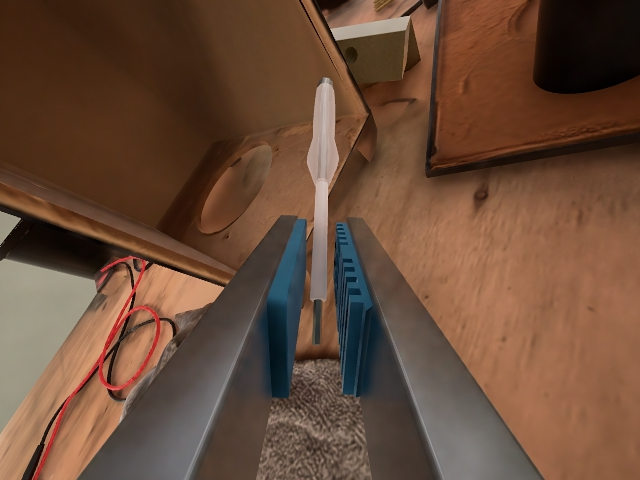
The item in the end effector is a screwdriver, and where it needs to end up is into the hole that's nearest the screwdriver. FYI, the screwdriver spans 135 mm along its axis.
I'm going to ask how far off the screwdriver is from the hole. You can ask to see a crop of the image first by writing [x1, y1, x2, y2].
[260, 0, 440, 180]
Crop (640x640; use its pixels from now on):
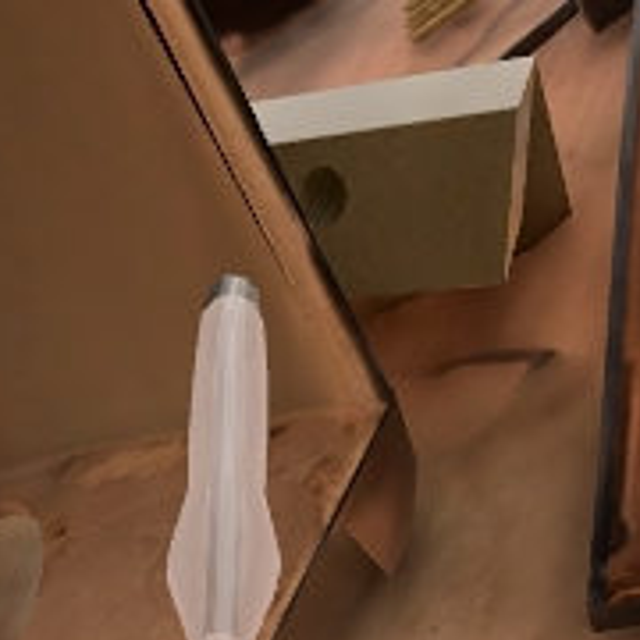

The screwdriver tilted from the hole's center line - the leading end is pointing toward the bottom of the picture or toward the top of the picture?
Up

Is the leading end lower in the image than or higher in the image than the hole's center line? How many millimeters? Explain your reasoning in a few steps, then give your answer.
Leading end at (232, 304), hole at (322, 197)
Gap along the axis ≈ 86.8 mm
Pushed straight in, it lands at (344, 148)
Its miss has a component of 51.6 px toward the top of the picture
Scale that way ≈ 5.62 px/mm
Offset = 51.6 / 5.62 = 9.2 mm
Final answer: 9.2 mm higher

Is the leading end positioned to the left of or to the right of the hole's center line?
Right
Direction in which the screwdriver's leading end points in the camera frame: [0.03, -0.85, 0.53]
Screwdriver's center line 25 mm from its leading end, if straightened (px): (182, 373)
